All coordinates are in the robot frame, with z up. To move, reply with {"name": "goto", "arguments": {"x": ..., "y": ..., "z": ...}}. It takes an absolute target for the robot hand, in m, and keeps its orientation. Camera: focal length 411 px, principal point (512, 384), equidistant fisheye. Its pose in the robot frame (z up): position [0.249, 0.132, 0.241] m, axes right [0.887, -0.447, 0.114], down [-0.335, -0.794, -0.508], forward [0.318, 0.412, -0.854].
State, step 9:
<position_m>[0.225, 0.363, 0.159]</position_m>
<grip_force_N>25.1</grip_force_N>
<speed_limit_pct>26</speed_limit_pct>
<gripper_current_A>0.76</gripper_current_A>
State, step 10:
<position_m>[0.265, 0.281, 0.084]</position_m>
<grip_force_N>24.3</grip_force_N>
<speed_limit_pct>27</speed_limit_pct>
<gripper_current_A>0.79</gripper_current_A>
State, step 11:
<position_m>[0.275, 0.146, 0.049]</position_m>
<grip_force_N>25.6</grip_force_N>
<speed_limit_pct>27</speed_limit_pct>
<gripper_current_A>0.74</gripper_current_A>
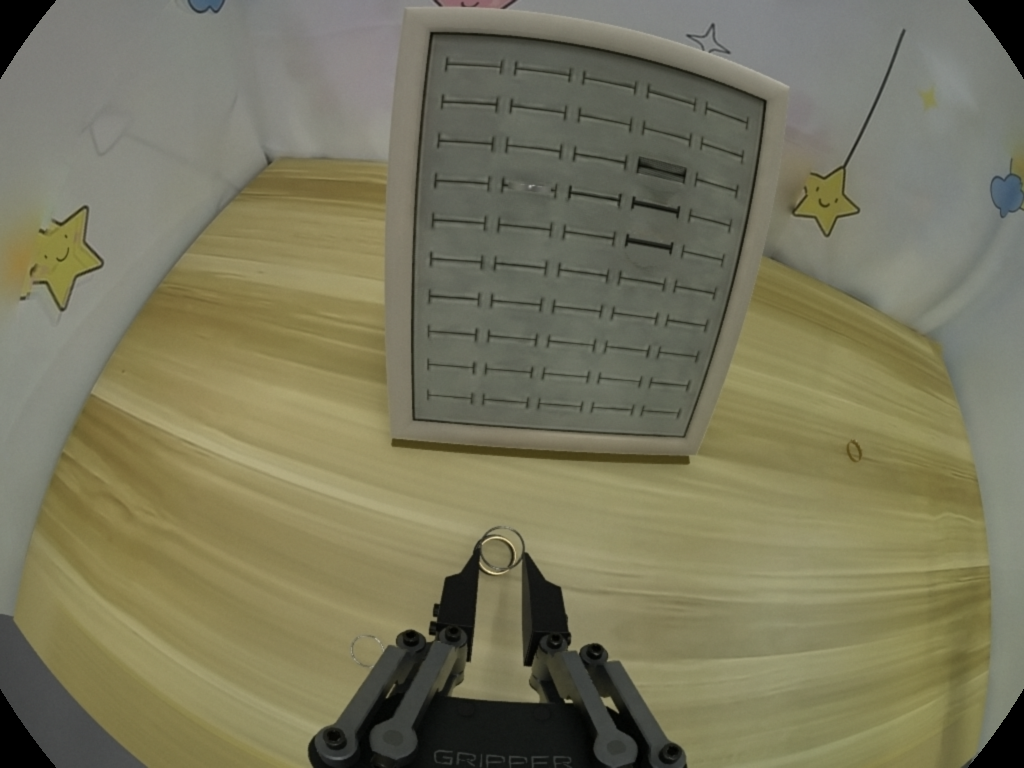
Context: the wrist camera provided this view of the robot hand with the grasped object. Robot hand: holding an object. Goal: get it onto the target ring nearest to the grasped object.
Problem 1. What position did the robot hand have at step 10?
[0.265, 0.281, 0.084]
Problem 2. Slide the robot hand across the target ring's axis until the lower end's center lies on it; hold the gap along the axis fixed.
{"name": "goto", "arguments": {"x": 0.275, "y": 0.146, "z": 0.049}}
